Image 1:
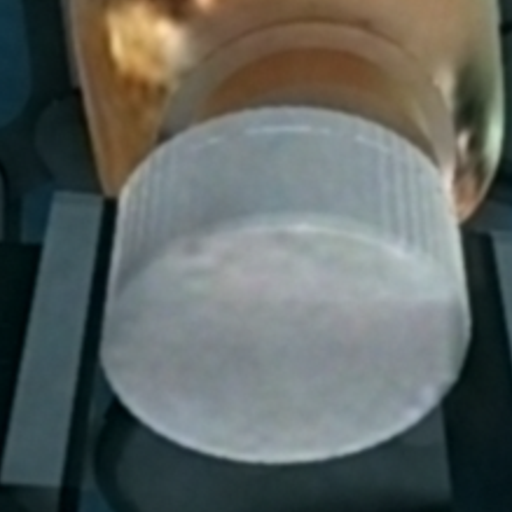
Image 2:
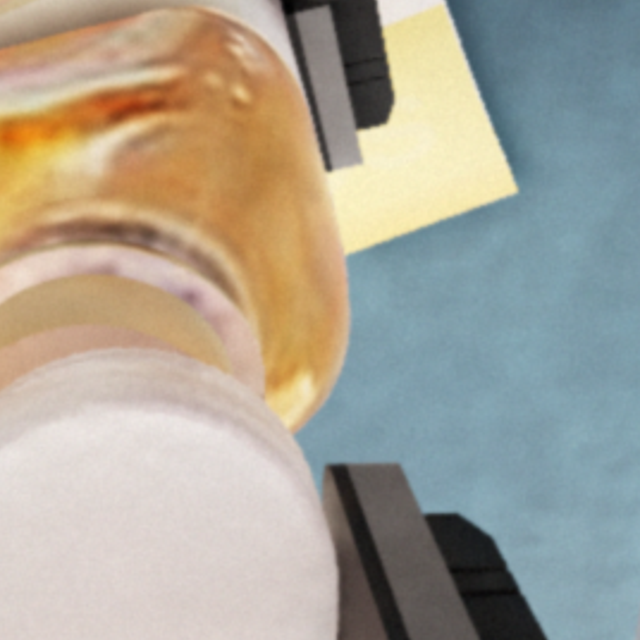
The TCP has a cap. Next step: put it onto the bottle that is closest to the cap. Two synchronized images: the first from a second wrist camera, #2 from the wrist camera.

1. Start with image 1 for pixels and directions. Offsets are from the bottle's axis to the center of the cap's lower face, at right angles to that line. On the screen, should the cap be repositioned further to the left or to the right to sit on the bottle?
It should be repositioned further to the right.

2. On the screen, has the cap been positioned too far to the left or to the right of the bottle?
It has been positioned too far to the left.

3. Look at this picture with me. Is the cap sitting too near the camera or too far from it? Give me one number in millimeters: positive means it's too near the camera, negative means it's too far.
+2.6 mm

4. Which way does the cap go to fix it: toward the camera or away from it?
Away from the camera, 2.6 mm.

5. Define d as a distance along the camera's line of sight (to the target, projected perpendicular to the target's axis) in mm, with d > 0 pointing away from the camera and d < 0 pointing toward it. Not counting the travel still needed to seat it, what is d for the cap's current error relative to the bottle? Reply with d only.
-2.6

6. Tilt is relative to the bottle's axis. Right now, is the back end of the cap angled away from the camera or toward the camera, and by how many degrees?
Away from the camera, 15 degrees

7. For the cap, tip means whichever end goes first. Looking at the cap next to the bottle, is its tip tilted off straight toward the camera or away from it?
Its tip is tilted off toward the camera.

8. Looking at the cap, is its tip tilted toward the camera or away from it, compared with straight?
toward

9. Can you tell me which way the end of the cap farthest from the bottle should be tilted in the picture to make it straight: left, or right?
Right

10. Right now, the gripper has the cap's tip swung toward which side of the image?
Right

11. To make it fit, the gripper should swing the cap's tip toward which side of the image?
Left
